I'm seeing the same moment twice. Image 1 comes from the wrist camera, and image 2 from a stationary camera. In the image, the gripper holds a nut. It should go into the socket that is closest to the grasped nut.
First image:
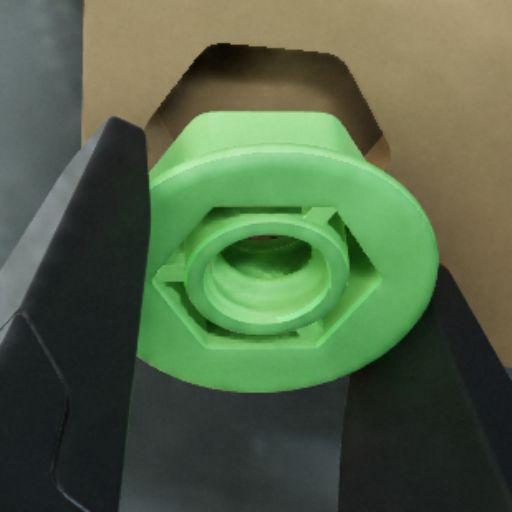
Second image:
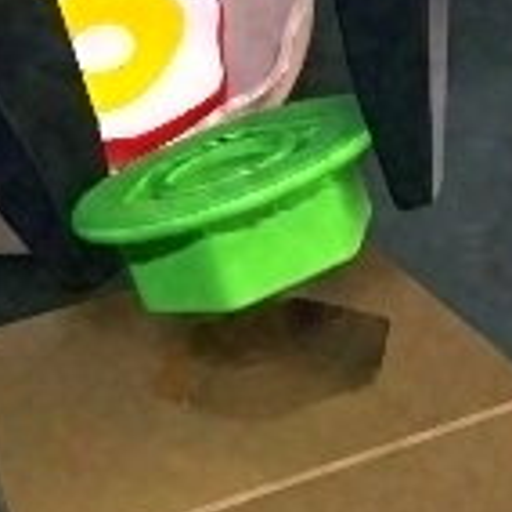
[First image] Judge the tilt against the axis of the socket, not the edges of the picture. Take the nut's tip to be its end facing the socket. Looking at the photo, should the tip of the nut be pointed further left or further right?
It should be pointed further right.
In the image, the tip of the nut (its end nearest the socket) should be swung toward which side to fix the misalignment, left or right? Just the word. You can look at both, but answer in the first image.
right
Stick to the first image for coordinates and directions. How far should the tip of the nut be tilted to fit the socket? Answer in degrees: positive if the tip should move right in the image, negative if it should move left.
+8°
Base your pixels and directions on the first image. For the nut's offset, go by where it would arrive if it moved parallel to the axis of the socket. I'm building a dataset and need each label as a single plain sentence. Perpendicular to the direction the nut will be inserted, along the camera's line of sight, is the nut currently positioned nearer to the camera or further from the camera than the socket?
It is positioned nearer to the camera.
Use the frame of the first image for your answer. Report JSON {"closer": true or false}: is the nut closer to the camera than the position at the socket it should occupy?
{"closer": true}
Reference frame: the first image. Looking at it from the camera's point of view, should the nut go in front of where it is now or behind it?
behind
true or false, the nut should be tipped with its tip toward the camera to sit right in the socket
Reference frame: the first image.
false
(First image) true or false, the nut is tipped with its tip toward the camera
true
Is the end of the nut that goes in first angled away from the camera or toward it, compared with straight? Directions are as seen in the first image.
toward
